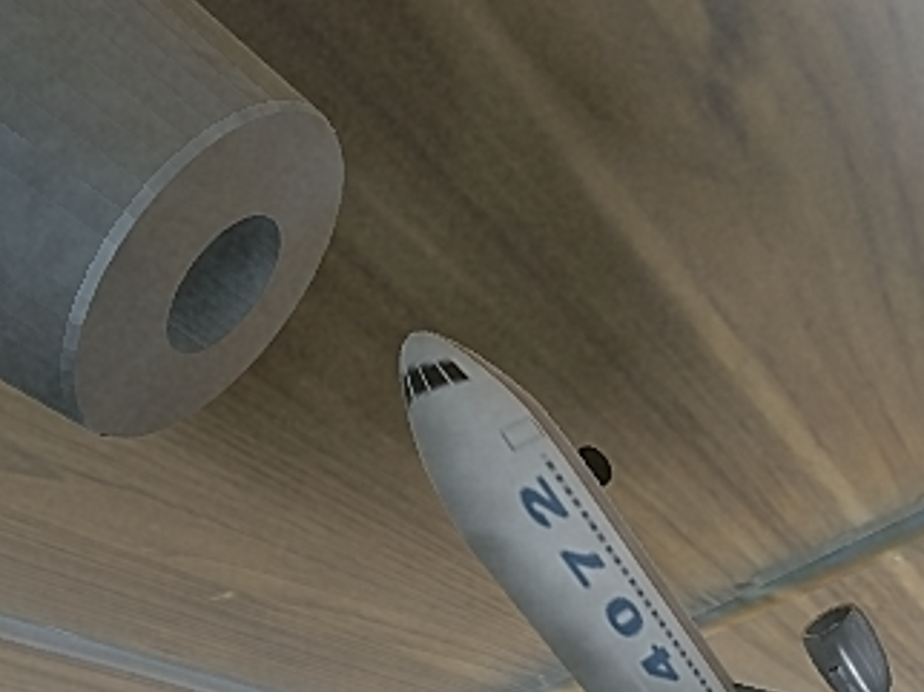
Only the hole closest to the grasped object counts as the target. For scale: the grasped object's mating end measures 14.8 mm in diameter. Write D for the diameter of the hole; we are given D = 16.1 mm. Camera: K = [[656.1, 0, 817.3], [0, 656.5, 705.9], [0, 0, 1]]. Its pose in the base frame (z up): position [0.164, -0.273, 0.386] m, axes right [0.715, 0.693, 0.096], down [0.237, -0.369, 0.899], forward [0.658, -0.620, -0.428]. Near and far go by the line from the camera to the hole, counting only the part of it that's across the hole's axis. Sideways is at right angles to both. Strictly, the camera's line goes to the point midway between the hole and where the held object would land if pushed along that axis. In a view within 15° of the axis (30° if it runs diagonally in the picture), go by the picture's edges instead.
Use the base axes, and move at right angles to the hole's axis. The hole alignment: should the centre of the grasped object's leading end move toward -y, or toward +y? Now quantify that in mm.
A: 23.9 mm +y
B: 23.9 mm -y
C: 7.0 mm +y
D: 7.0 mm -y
D
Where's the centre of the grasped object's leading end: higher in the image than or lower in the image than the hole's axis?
higher
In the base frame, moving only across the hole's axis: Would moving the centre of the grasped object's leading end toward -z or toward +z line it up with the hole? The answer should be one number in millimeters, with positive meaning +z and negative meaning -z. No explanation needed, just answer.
3.4
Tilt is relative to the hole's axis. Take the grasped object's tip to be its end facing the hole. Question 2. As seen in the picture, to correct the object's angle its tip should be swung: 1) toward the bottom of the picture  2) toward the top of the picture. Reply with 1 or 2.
1
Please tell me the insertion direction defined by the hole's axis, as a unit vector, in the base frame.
[-0.95, 0.01, -0.31]
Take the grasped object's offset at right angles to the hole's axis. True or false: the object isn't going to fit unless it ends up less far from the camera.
False
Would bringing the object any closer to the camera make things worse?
Yes
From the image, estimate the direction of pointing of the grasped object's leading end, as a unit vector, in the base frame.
[-0.78, 0.20, -0.59]
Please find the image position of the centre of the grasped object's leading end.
(411,332)
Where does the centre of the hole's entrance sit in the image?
(226,286)
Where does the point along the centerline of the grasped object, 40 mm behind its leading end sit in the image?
(632,642)
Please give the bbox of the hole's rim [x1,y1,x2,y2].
[167, 215, 280, 353]
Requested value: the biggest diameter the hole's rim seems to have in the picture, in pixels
162 px
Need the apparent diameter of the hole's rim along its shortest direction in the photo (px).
75 px
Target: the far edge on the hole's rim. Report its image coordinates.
(255,303)
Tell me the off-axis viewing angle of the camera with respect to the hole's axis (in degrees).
72 degrees
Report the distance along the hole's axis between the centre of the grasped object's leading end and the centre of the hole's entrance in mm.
14.0 mm
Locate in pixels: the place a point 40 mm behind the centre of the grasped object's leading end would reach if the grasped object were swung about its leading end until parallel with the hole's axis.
(706,564)
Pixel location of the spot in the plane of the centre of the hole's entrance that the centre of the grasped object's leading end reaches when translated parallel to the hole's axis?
(263,216)
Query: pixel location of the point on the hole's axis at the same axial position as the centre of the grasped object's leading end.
(374,392)
